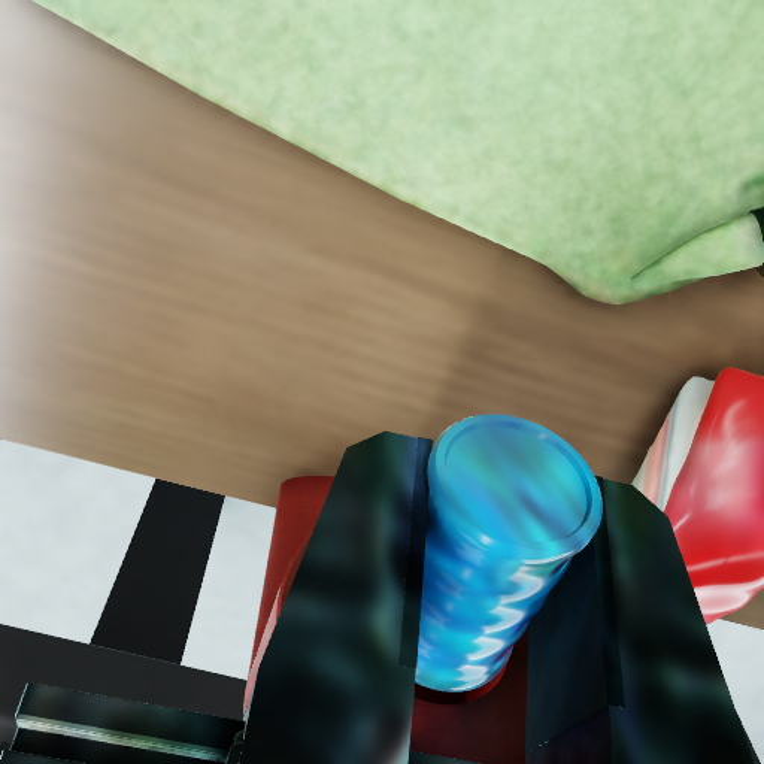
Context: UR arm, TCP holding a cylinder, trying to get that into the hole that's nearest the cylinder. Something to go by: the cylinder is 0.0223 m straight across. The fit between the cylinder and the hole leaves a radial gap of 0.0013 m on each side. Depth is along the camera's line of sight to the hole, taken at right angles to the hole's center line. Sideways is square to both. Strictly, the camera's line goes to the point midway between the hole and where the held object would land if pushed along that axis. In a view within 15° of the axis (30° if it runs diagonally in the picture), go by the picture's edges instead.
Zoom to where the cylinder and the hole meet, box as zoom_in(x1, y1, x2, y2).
zoom_in(310, 334, 740, 764)
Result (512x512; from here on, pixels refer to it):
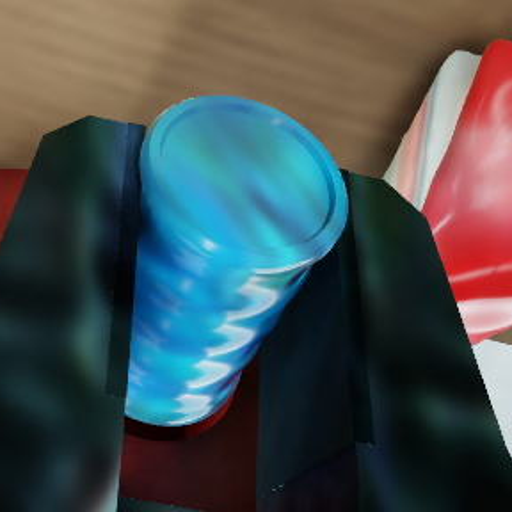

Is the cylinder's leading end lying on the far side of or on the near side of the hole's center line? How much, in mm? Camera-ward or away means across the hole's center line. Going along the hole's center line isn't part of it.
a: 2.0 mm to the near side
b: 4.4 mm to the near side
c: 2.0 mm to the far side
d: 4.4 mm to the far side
a

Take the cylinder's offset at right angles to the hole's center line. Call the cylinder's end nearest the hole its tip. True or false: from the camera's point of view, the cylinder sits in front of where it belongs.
True

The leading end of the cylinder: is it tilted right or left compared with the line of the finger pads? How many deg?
0°

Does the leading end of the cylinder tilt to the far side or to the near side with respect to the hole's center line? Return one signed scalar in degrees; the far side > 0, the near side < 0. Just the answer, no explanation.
0

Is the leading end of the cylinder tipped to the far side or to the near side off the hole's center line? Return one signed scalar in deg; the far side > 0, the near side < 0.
0

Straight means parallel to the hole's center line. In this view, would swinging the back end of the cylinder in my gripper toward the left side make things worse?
Yes

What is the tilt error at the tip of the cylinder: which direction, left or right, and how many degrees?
Right, 2°

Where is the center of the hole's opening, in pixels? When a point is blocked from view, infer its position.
[148, 348]

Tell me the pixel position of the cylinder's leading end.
[154, 344]

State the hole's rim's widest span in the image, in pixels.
194

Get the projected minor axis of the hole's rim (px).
160

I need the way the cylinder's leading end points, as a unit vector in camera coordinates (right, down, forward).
[-0.23, 0.70, 0.67]

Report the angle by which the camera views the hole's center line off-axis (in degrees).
34

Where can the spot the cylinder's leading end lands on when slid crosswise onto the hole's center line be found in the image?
[159, 331]

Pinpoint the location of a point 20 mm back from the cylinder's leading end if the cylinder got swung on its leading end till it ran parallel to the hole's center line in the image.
[209, 258]

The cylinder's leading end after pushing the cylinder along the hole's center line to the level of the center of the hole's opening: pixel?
[144, 360]
